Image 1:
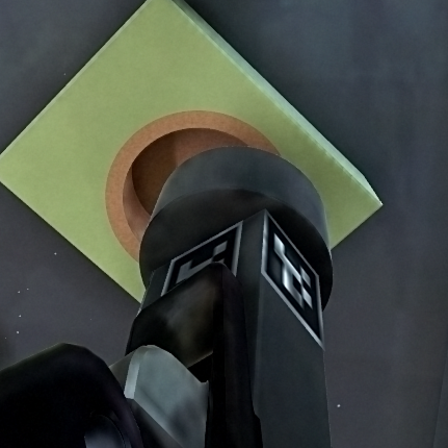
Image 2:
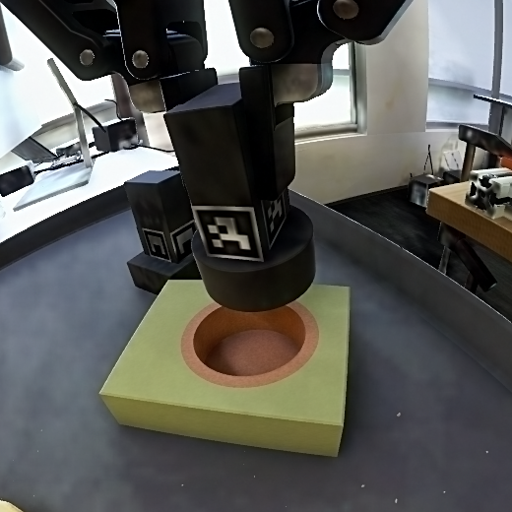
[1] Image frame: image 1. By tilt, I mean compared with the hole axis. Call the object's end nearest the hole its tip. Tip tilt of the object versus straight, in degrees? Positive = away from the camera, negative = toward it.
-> -5.4°
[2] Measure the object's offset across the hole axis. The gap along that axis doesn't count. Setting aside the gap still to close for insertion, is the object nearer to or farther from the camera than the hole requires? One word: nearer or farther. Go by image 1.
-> nearer
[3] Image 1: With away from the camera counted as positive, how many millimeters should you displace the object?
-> 5.2 mm
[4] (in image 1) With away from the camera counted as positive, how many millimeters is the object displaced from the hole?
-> -5.2 mm
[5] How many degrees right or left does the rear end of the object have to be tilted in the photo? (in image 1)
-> 7.3° right.
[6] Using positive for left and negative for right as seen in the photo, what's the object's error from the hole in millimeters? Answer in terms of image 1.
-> -10.9 mm
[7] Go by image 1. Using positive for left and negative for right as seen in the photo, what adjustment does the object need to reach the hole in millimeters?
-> +10.9 mm
